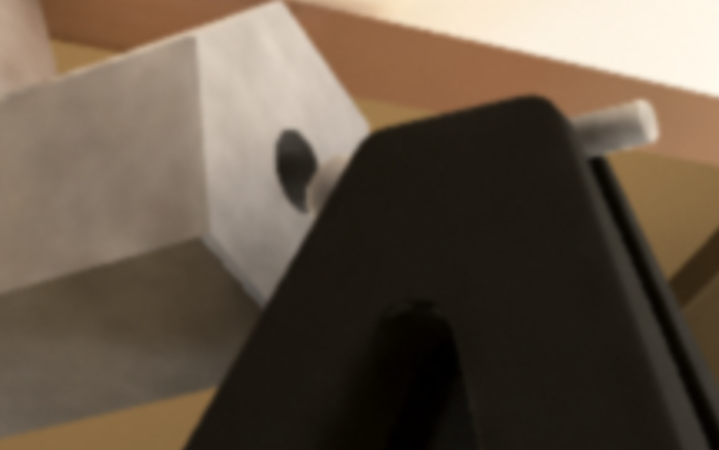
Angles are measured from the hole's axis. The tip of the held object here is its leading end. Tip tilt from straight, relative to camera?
6° away from the camera.

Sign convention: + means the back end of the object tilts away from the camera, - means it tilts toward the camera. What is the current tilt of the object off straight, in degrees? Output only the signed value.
-6

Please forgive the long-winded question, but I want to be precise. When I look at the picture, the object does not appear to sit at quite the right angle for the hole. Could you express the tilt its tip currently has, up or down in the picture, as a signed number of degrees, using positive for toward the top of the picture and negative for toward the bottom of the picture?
+2°

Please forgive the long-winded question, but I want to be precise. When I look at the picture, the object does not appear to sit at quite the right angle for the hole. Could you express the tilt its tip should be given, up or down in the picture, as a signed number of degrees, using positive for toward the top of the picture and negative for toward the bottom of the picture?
-2°

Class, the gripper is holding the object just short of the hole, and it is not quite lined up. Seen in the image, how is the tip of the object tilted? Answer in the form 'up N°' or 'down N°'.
up 2°

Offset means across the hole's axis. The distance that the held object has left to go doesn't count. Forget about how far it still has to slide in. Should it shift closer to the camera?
No

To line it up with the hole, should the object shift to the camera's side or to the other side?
the other side

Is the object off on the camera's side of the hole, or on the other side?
the camera's side

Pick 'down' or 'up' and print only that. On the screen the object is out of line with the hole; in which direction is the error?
down

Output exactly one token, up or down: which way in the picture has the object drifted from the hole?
down
